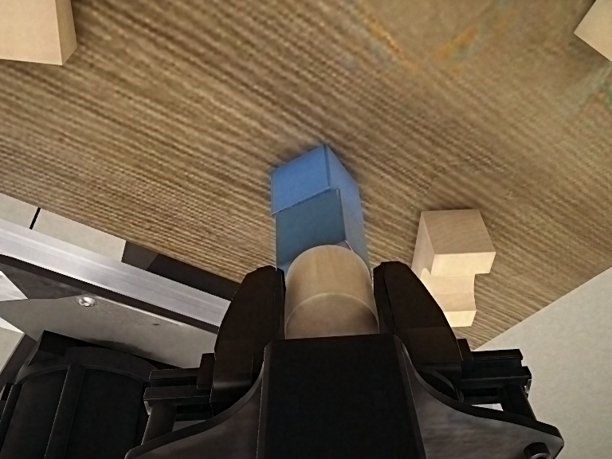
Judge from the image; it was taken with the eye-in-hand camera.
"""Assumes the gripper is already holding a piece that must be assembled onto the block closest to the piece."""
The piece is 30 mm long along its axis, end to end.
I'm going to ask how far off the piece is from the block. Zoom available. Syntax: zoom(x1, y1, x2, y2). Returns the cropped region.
zoom(170, 130, 490, 450)
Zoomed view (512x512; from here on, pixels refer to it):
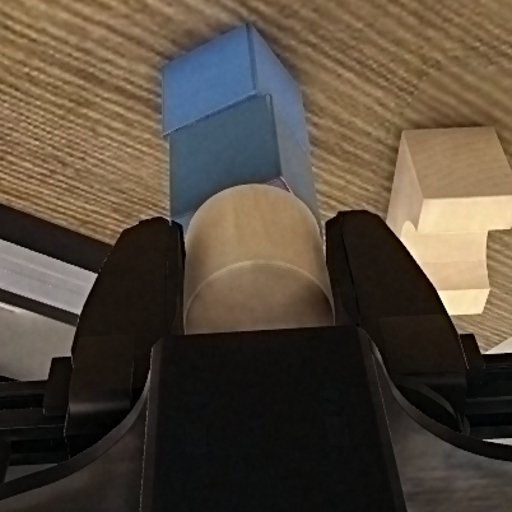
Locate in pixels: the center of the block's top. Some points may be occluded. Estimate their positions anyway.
(250, 233)
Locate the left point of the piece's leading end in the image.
(186, 247)
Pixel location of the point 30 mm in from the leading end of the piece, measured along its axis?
(259, 326)
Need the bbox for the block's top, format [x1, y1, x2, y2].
[166, 177, 329, 282]
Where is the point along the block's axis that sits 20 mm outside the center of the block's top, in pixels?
(256, 301)
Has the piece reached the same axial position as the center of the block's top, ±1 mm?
No
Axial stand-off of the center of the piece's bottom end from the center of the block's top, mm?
15.4 mm
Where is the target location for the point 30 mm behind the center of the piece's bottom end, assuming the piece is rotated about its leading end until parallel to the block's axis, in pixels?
(264, 363)
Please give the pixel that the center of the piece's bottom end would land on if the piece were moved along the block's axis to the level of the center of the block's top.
(247, 189)
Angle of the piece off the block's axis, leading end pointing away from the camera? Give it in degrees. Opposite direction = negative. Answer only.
+20
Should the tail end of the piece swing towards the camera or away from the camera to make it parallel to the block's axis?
Away
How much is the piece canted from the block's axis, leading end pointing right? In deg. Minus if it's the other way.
0
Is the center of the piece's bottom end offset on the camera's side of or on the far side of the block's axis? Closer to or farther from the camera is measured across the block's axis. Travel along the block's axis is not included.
Camera's side
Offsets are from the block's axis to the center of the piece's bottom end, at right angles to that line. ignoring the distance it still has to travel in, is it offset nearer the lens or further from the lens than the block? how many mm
nearer the lens, 16.2 mm
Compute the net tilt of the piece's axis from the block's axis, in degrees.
20 deg
